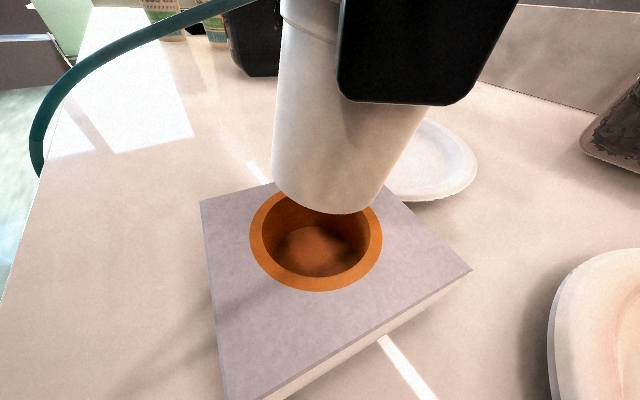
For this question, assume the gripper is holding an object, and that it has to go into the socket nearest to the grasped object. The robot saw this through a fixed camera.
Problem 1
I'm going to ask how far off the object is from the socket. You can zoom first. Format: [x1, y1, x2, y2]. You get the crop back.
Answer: [190, 70, 490, 370]
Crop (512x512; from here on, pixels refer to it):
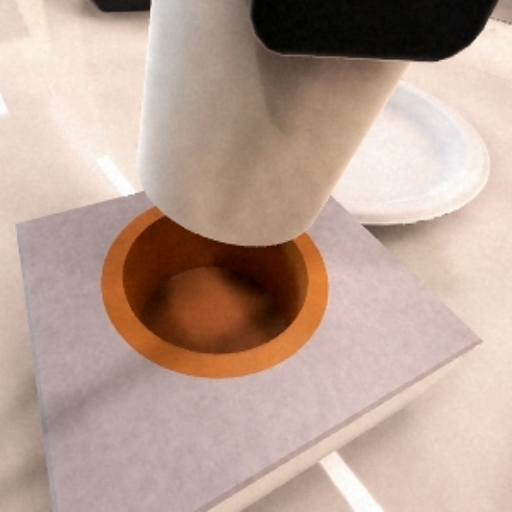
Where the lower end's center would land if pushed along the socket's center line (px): [224, 241]
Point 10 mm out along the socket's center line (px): [218, 236]
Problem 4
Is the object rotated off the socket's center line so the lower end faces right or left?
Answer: Left
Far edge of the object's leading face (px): [233, 131]
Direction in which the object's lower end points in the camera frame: [-0.24, 0.69, 0.69]
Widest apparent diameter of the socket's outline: 185 px
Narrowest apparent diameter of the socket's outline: 148 px
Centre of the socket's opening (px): [216, 265]
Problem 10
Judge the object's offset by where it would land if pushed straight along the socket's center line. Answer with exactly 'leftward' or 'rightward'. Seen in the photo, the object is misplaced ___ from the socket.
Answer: rightward
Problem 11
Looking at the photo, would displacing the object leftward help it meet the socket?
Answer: Yes
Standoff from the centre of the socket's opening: 19.6 mm
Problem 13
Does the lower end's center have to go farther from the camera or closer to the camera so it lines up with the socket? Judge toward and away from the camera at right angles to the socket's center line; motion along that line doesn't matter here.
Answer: Closer
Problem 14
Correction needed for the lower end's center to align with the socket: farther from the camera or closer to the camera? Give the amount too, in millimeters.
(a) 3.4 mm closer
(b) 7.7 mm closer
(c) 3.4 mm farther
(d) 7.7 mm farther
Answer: b
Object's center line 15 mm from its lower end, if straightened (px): [236, 112]
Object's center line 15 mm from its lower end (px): [251, 114]
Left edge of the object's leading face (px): [138, 157]
